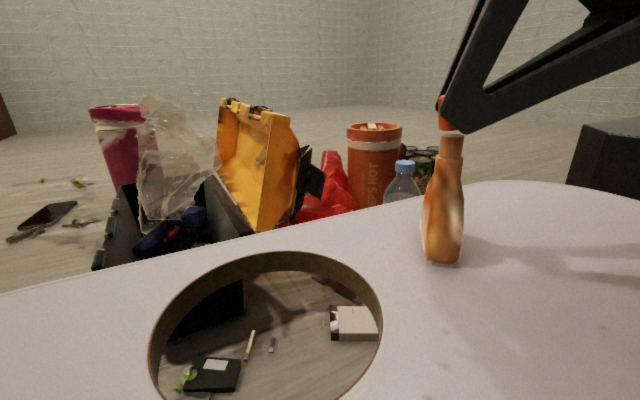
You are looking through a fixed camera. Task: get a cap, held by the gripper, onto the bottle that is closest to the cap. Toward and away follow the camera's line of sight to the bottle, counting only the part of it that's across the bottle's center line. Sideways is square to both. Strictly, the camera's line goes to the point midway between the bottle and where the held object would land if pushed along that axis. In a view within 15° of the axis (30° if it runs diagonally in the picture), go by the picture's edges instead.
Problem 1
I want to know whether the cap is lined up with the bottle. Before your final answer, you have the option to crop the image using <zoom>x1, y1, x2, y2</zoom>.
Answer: <zoom>400, 90, 500, 190</zoom>
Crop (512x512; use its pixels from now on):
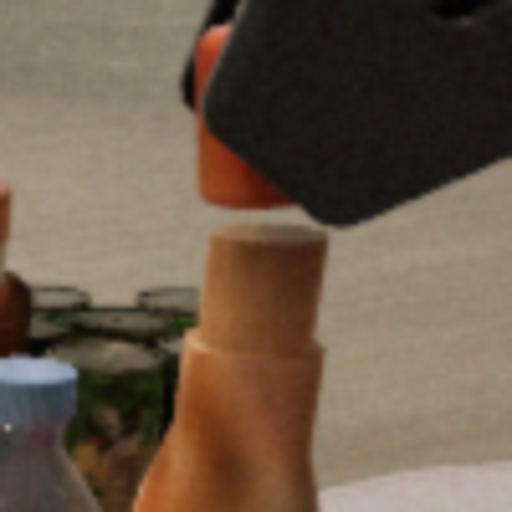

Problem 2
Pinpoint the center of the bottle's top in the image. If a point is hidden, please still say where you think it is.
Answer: (269, 232)

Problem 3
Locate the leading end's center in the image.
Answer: (281, 194)

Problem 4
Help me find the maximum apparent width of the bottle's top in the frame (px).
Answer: 119

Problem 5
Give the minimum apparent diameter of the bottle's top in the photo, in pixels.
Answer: 20

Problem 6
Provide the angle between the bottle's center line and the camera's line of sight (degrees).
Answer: 80

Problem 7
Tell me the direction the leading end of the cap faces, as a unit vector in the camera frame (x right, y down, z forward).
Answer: [0.17, 0.91, 0.36]

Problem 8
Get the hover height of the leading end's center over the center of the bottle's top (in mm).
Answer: 3.8

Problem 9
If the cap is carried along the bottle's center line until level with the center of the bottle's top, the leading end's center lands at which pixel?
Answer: (274, 242)

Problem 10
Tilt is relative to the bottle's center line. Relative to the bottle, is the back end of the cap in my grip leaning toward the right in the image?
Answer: No

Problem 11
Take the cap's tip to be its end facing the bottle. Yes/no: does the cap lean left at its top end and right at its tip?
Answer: yes

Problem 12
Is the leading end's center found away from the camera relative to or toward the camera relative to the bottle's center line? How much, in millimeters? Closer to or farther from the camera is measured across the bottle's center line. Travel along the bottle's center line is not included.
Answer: Hard to tell from this view: somewhere between 10.0 mm toward and 1.0 mm away. A closer look or another angle would help.
